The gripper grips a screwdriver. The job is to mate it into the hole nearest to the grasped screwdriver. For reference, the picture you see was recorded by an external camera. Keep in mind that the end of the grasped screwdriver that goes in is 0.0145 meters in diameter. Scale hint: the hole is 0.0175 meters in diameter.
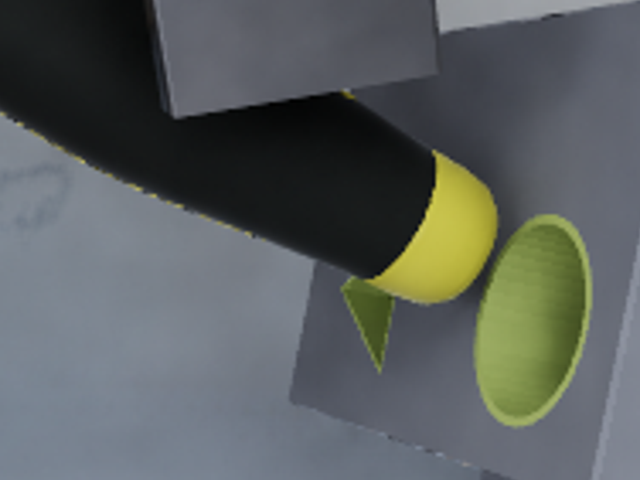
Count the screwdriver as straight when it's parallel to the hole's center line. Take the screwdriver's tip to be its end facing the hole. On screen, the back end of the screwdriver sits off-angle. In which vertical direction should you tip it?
Down

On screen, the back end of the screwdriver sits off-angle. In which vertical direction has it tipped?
Up

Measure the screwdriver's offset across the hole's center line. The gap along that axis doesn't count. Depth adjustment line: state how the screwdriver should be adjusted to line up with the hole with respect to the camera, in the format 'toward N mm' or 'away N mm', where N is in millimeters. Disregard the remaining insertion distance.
toward 10.2 mm

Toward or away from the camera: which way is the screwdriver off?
Away from the camera
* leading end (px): [471, 254]
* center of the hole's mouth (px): [529, 320]
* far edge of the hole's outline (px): [483, 309]
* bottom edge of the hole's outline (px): [508, 416]
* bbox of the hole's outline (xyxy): [479, 223, 585, 417]
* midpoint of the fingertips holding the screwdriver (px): [268, 40]
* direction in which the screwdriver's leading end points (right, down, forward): [0.81, 0.38, 0.45]
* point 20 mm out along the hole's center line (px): [327, 279]
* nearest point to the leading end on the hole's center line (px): [513, 316]
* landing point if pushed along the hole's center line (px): [486, 257]
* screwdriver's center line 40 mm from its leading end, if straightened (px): [58, 163]
